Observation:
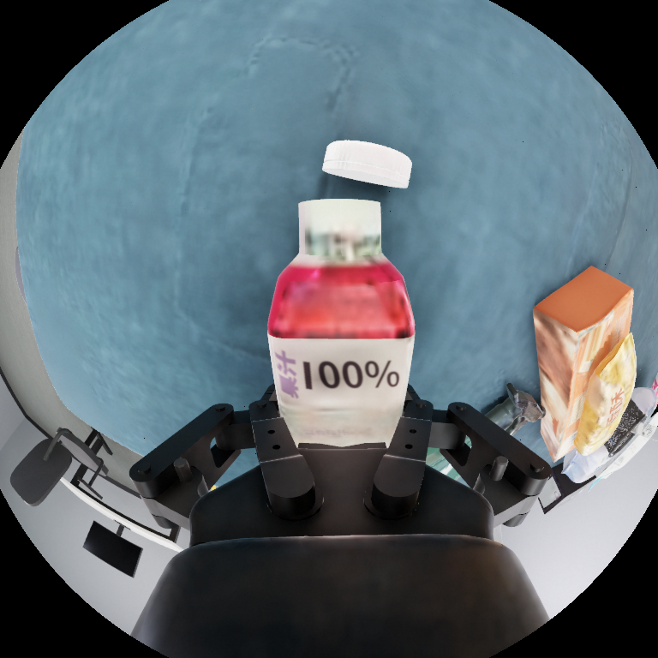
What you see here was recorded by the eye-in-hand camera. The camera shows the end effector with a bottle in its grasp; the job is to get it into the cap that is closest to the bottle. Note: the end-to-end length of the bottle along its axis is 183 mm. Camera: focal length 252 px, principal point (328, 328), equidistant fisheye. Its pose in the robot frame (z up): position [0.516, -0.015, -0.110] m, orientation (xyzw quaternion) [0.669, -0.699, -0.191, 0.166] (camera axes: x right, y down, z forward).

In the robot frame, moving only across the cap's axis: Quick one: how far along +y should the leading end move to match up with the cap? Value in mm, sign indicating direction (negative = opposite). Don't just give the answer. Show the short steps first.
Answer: Move right ≈ 8.7 mm, along [-0.23, -0.97, 0.06]
Move farther from the camera ≈ 13.1 mm, along [-0.01, -0.06, -1.00]
y: 8.7 × -0.97 + 13.1 × -0.06 = -9.2 mm
Final answer: -9.2

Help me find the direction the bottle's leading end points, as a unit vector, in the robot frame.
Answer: [1.00, -0.03, -0.08]

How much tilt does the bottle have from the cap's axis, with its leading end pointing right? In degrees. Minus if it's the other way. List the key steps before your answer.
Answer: Leading end at (339, 202)
50 mm back along its center line: (340, 314)
If it were straight, that would be at (319, 309)
The difference has a component of 22.1 px right
At about 2.16 px/mm, that's 22.1 / 2.16 = 10.2 mm
Its rear end leans asin(10.2 / 50) = 12° that way, so its leading end points left
Final answer: -12

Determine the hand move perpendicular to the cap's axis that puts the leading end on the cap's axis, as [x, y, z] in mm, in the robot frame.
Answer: [-2.1, -9.1, -12.6]

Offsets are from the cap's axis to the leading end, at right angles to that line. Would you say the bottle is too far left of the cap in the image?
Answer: Yes

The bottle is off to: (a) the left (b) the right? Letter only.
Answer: a

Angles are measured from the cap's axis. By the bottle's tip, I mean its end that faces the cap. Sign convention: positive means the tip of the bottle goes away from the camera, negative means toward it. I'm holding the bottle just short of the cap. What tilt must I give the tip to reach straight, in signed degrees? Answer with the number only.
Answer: -4

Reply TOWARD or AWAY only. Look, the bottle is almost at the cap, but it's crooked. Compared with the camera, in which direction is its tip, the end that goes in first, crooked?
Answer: AWAY
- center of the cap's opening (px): (365, 177)
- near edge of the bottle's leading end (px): (337, 198)
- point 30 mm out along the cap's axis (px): (352, 238)
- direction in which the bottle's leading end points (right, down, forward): [-0.02, -0.91, -0.42]
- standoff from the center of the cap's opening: 13.9 mm
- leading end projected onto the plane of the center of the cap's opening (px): (345, 170)
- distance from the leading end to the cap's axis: 15.7 mm
